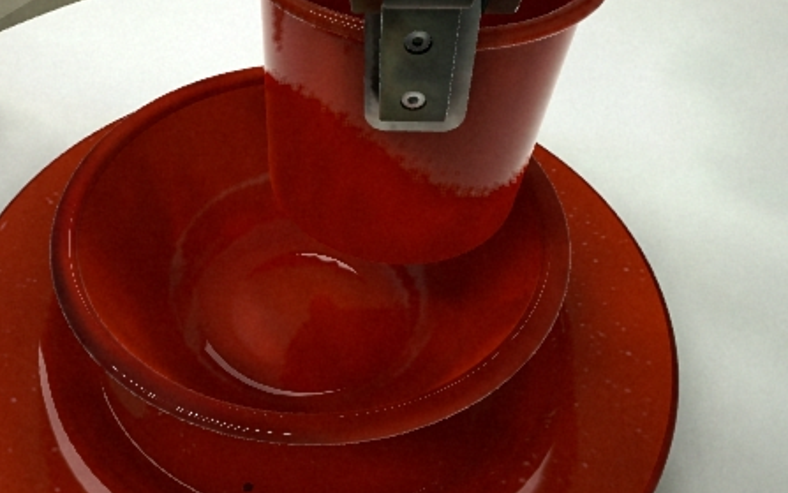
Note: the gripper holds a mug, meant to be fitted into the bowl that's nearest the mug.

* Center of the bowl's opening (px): (304, 202)
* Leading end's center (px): (389, 176)
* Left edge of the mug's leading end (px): (272, 168)
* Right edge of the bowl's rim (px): (542, 217)
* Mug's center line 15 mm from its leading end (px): (394, 142)
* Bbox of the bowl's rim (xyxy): [72, 71, 544, 412]
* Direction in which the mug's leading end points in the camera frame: [0.01, 0.72, 0.69]
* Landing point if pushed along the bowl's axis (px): (388, 185)

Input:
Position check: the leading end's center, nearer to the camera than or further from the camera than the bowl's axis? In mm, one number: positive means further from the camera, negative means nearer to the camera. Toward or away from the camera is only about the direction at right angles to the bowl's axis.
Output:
10
